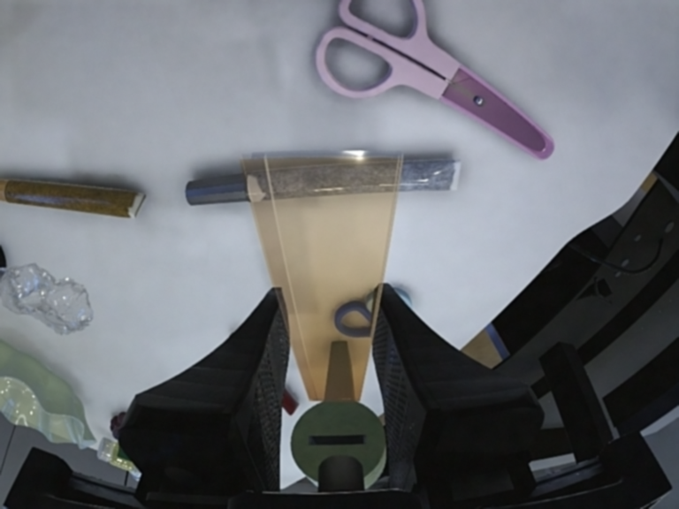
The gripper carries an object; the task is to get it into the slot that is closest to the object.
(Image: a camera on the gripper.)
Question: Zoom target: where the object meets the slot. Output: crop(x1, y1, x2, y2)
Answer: crop(220, 240, 460, 480)
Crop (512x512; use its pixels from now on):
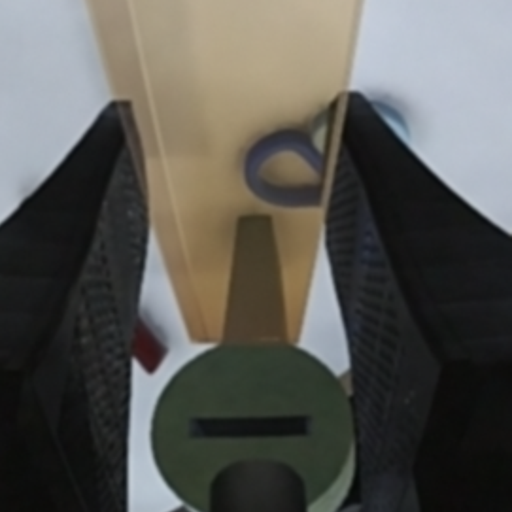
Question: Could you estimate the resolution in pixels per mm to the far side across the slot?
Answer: 3.1
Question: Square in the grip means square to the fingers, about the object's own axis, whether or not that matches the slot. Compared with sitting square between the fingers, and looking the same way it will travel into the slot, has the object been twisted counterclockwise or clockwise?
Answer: clockwise
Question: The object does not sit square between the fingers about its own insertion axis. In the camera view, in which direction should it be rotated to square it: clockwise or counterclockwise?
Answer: Counterclockwise
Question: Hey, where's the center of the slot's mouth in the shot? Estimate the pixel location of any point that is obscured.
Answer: [250, 427]
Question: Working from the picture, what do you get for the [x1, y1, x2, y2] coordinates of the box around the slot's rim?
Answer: [193, 416, 306, 436]
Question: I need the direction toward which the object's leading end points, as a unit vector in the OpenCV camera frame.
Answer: [0.00, 0.62, 0.79]
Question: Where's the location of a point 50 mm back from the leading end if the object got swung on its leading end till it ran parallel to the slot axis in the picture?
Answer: [212, 244]
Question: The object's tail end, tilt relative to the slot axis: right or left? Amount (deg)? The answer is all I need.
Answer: Right, 3.0°
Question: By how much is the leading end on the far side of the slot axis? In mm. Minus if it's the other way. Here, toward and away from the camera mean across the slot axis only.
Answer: 12.7
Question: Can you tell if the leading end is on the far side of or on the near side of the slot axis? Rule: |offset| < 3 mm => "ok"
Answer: Far side
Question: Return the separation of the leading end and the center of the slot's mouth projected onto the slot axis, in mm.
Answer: 30.4 mm
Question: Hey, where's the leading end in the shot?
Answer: [244, 342]
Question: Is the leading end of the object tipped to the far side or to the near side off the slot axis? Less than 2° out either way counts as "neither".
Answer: Far side
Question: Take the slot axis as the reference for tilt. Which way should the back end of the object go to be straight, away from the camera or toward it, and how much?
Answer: Away from the camera, 12.1 degrees.
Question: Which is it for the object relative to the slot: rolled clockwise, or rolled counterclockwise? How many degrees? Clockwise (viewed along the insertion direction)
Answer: Clockwise, 0.2°
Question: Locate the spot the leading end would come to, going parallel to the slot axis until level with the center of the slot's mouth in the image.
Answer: [258, 383]
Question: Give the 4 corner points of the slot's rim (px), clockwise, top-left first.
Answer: [195, 418], [306, 416], [306, 434], [193, 436]
